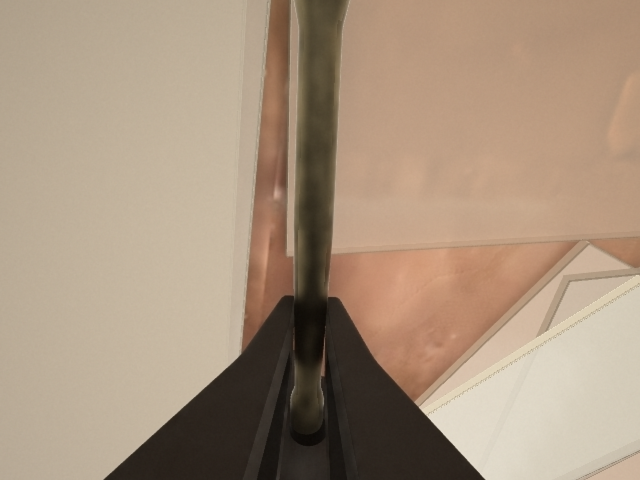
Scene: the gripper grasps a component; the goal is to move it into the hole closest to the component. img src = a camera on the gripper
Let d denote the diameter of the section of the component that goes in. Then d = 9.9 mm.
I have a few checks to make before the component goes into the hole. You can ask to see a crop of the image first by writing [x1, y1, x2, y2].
[230, 290, 400, 460]
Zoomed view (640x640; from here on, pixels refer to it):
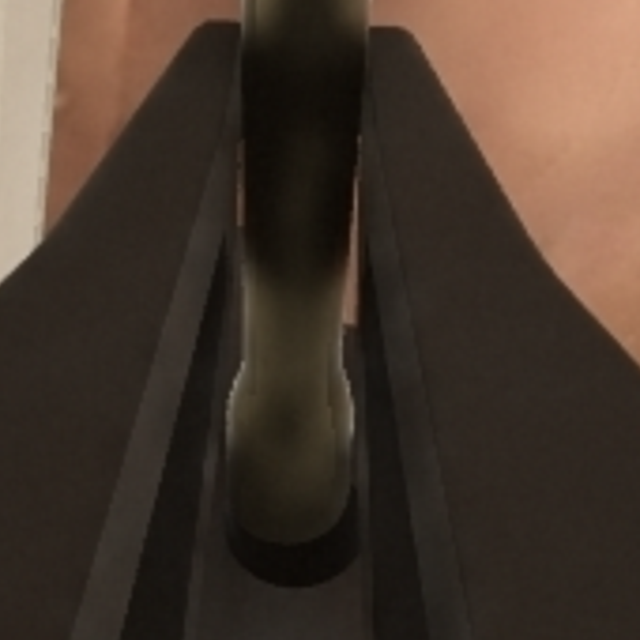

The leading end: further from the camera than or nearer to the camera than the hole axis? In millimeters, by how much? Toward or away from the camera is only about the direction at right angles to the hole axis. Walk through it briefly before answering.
Leading end at (287, 498), hole at (294, 519)
Gap along the axis ≈ 5.0 mm
Pushed straight in, it lands at (284, 537)
Its miss has a component of 18.4 px nearer to the camera
Scale that way ≈ 10.82 px/mm
Offset = 18.4 / 10.82 = 1.7 mm
So: Nearer, 1.7 mm

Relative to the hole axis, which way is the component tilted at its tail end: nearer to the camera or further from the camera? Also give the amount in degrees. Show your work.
Leading end at (287, 498)
30 mm back along its center line: (298, 194)
If it were straight, that would be at (309, 228)
The difference has a component of 35.6 px further from the camera
At about 9.82 px/mm, that's 35.6 / 9.82 = 3.6 mm
Its tail end leans asin(3.6 / 30) = 7° that way, so its leading end points nearer to the camera
So: Further, 7°

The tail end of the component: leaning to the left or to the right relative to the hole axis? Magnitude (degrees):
Left, 2°

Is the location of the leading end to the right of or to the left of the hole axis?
Left

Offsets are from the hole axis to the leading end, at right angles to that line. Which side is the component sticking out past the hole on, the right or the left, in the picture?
left

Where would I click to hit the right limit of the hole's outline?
(367, 525)

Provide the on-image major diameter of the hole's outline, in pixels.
145 px

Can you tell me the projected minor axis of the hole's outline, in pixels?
131 px

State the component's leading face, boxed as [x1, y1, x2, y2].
[226, 450, 348, 549]

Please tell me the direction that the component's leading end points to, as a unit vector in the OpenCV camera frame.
[-0.04, 0.93, 0.37]

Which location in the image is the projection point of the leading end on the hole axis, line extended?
(298, 480)
